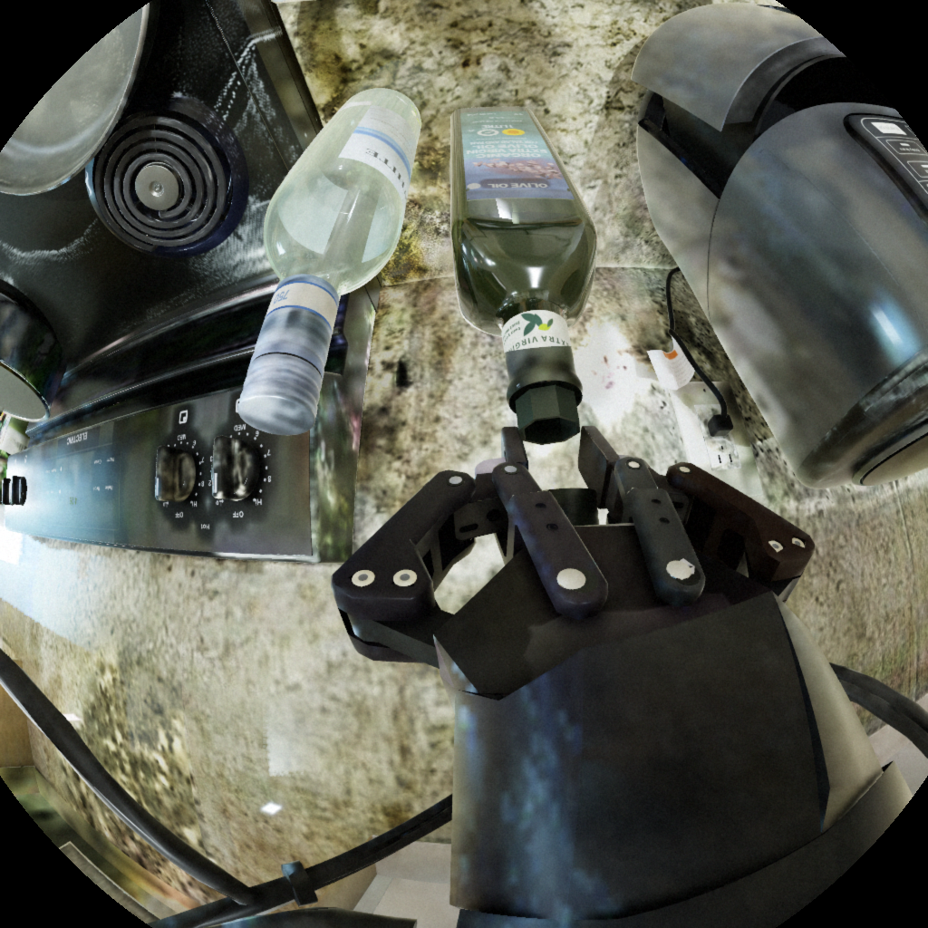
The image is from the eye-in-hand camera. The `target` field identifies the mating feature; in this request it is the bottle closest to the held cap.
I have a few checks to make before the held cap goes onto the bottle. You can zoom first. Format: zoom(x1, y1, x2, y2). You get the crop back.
zoom(490, 390, 650, 550)
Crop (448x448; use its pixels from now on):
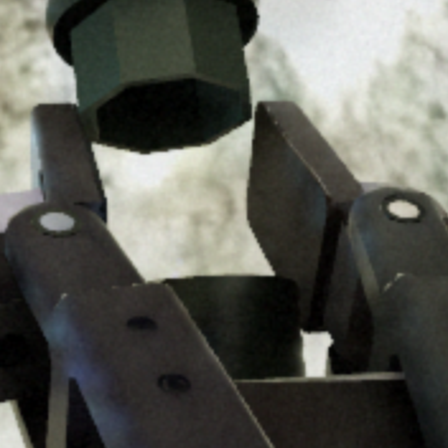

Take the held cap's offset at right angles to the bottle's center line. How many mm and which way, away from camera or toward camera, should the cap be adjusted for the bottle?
12 mm toward the camera.

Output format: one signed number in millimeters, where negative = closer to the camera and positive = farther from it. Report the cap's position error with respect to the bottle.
12

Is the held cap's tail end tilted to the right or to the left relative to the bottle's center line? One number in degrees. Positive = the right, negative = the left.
-2.0

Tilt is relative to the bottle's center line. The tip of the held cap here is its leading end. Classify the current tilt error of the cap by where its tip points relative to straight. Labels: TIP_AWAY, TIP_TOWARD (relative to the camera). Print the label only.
TIP_TOWARD

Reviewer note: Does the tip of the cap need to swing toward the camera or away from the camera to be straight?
The tip needs to swing 7.7° away from the camera.

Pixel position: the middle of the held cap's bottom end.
[191, 294]

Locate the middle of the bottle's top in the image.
[167, 116]

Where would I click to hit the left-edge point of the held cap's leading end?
[84, 302]

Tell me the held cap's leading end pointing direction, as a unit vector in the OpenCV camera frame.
[-0.03, -0.97, 0.24]

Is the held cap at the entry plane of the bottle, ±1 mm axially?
No

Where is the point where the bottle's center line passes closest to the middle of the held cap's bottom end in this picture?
[186, 269]

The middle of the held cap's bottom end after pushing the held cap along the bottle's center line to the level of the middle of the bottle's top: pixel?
[174, 150]

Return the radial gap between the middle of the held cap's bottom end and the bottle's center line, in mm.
12 mm
